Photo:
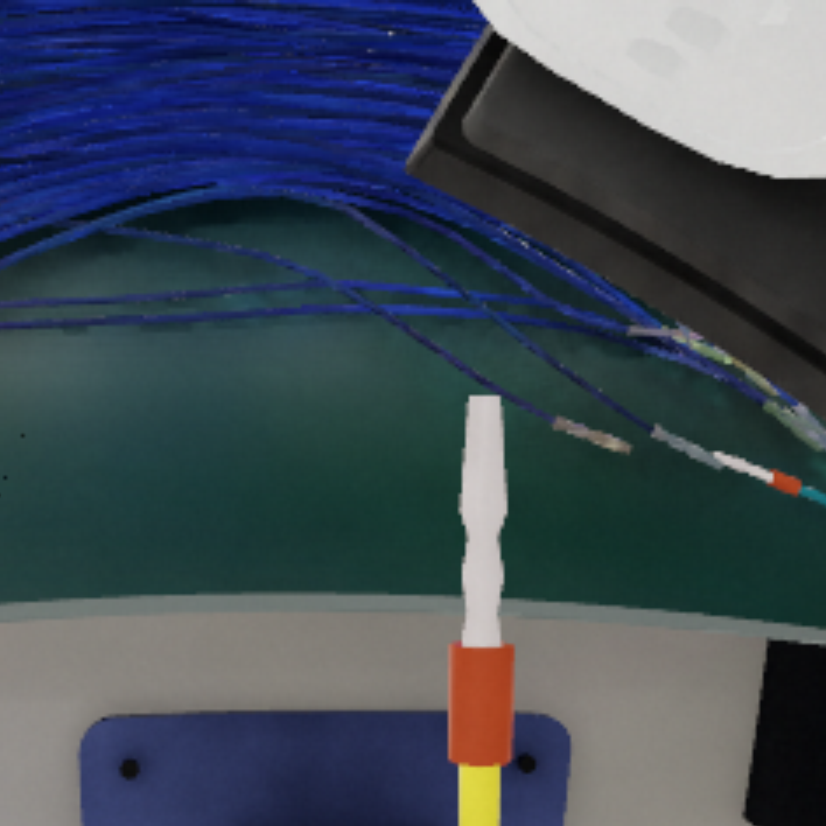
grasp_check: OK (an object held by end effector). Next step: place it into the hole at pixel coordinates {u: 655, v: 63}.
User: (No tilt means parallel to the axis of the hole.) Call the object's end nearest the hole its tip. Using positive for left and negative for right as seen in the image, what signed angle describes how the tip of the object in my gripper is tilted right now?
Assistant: 25°

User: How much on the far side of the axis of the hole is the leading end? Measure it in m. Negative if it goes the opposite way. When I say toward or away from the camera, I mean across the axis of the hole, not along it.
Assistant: 0.0069

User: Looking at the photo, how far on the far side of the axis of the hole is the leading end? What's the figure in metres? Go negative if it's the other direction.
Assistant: 0.0069

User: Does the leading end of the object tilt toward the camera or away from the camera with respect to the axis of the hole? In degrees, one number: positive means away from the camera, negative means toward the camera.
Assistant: -5

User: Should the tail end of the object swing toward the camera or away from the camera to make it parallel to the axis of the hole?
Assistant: Toward

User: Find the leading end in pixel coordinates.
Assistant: (484, 396)

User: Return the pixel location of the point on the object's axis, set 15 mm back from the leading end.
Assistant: (480, 706)

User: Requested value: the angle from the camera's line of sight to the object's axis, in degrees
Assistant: 85 degrees

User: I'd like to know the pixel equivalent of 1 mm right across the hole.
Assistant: 24.1

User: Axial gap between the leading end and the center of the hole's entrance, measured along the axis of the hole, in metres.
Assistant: 0.0162 m

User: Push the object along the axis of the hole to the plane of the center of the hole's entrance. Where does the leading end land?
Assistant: (636, 125)

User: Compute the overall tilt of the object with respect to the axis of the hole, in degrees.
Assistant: 26 degrees
